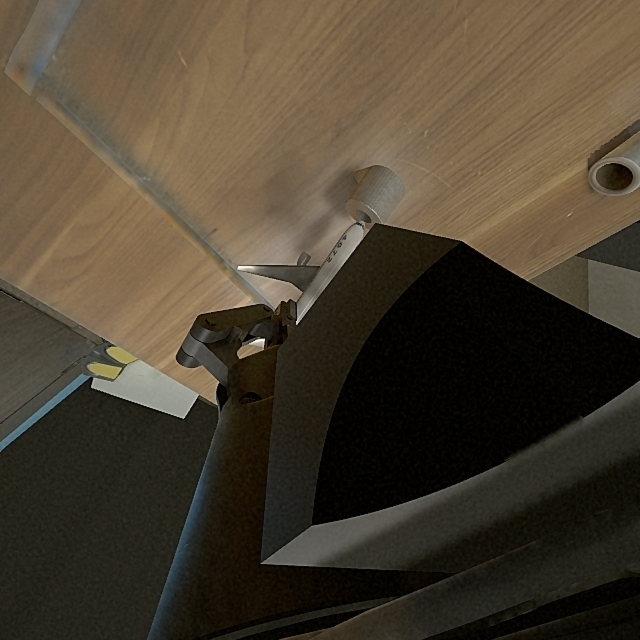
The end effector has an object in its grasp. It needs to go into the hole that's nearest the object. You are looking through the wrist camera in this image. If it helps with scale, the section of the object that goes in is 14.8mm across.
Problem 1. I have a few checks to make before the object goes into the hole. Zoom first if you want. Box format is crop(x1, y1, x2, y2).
crop(300, 190, 400, 290)
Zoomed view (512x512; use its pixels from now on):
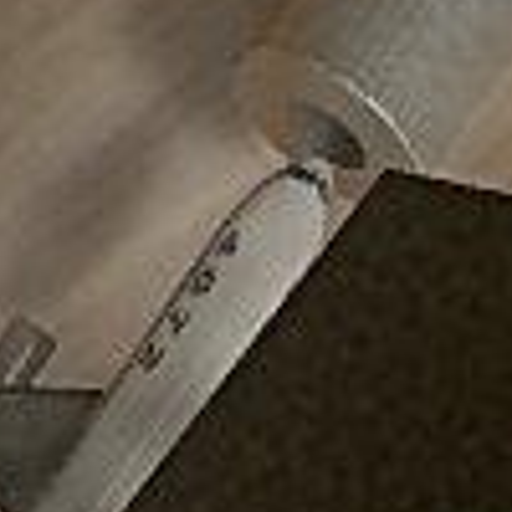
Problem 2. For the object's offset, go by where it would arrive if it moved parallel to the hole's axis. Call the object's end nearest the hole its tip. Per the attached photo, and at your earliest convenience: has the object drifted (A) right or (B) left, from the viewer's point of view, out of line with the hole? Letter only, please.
A
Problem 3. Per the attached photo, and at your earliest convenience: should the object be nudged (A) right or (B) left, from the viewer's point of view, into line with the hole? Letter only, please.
B
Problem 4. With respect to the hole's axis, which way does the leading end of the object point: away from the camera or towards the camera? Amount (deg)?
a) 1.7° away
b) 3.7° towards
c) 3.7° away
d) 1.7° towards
b
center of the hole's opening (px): x=325, y=136
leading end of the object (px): x=324, y=157
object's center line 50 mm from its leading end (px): x=149, y=412
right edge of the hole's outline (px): x=364, y=166
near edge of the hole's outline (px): x=337, y=118
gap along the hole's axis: 3 mm
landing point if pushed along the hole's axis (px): x=334, y=143
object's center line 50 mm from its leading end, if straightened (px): x=149, y=410
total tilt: 3.8°
